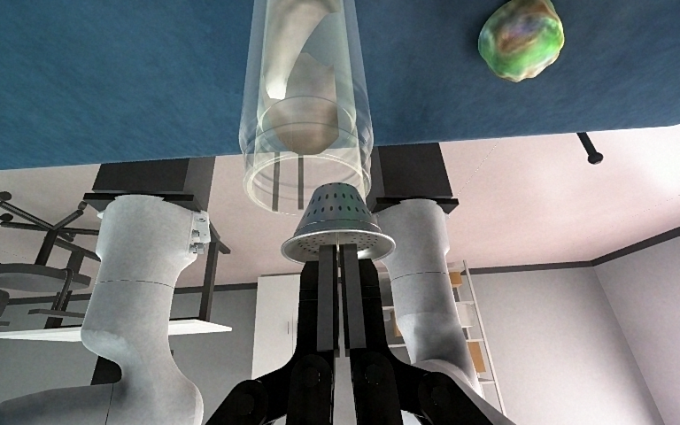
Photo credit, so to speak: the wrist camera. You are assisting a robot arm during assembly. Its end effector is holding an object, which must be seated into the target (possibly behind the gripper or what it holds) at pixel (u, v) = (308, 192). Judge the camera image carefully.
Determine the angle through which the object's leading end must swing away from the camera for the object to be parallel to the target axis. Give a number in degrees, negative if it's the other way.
0
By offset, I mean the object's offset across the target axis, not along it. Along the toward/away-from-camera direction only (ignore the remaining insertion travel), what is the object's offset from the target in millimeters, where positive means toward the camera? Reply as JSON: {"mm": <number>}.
{"mm": -1.9}
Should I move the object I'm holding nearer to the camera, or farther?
I should move it nearer.
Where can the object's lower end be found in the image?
(335, 194)
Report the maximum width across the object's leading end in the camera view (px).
47
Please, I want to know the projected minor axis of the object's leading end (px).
23
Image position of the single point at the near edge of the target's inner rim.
(304, 158)
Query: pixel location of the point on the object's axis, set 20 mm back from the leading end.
(337, 235)
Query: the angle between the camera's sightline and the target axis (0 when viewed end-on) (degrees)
60
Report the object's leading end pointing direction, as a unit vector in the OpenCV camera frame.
[-0.05, -0.90, 0.44]
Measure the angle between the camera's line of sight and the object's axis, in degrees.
61
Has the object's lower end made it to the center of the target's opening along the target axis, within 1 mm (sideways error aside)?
yes
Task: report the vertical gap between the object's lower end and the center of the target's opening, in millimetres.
0.4
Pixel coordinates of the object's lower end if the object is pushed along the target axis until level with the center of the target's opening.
(335, 193)
